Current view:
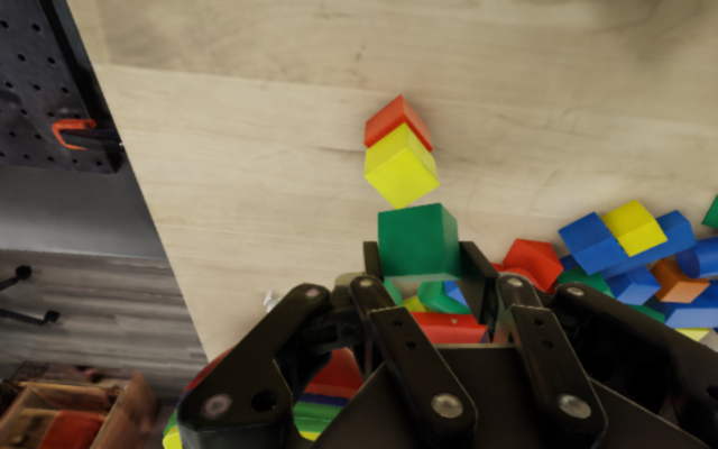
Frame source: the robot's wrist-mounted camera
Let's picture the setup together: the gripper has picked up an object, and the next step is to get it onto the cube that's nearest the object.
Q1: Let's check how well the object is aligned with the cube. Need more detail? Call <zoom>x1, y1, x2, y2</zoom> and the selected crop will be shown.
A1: <zoom>280, 100, 530, 350</zoom>
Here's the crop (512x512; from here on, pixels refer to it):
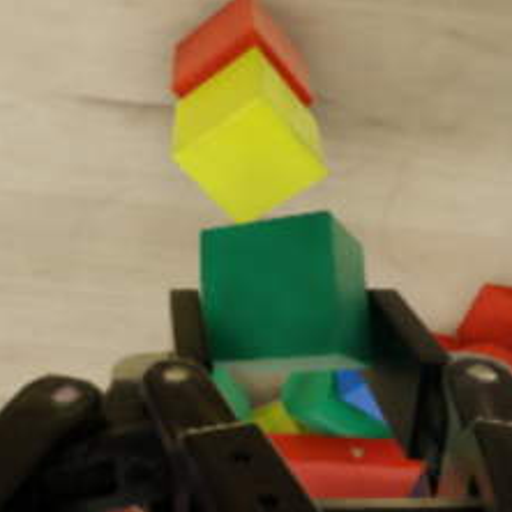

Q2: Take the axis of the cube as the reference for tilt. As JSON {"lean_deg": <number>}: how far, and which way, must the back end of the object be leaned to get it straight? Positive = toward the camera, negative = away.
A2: {"lean_deg": 34}

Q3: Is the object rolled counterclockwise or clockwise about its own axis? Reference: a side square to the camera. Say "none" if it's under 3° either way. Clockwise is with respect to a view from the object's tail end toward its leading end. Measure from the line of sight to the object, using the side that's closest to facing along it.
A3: Counterclockwise

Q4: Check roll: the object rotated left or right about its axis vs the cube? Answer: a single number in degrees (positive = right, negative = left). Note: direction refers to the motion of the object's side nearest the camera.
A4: 13

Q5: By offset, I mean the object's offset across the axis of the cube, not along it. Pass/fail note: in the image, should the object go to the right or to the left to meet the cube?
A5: To the left

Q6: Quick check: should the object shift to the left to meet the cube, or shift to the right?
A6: It should shift to the left.

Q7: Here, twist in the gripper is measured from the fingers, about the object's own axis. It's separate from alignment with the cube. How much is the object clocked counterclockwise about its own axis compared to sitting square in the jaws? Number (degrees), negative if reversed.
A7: 29
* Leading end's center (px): (284, 236)
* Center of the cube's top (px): (250, 167)
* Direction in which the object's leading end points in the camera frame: [-0.01, -0.97, 0.26]
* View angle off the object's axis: 74°
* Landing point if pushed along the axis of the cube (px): (274, 165)
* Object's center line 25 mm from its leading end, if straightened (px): (294, 315)
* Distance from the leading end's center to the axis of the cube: 6.2 mm
